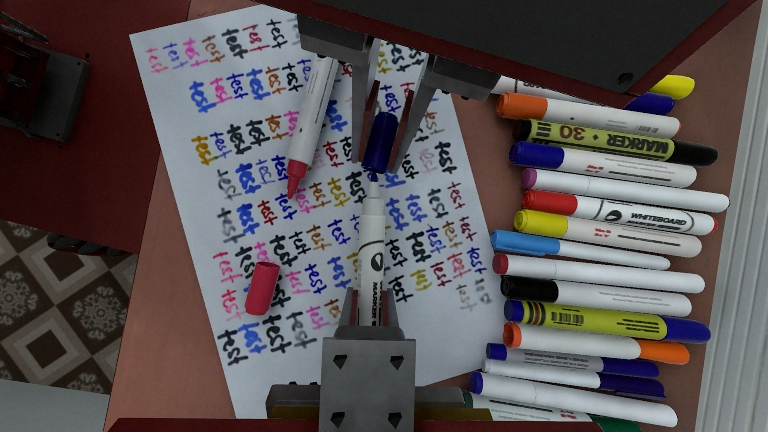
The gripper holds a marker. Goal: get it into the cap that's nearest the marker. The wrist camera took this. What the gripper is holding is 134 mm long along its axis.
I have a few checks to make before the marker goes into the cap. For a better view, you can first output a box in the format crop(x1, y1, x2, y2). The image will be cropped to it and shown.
crop(310, 150, 410, 250)
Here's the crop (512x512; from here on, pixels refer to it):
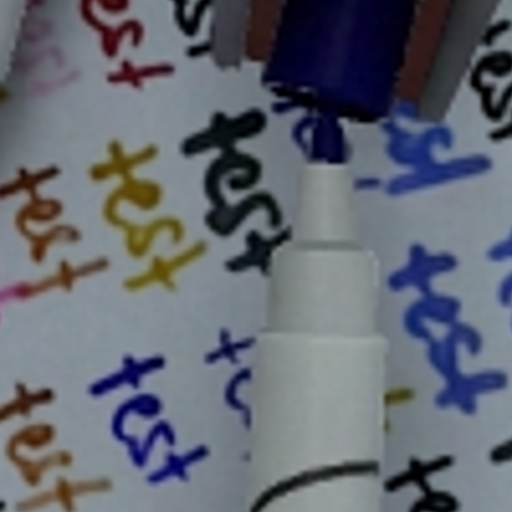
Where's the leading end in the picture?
(329, 107)
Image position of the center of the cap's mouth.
(324, 104)
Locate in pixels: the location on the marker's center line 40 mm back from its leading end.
(316, 443)
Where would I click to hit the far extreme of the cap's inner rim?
(322, 112)
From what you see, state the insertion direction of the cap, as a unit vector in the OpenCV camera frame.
[0.26, -0.97, 0.01]
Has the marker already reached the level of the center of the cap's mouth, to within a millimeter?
Yes
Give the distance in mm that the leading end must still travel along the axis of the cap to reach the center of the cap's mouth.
0.3 mm
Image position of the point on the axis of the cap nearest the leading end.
(323, 107)
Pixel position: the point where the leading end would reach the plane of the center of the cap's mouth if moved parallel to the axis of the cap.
(329, 104)
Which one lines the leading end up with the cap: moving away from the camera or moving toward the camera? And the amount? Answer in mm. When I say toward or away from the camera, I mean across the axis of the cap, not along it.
Unclear from this view: probably between 9.0 mm toward and 8.0 mm away. I'd look again from closer, or from another side.
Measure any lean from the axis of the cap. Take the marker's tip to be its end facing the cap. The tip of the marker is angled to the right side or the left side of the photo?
It is angled to the left side.
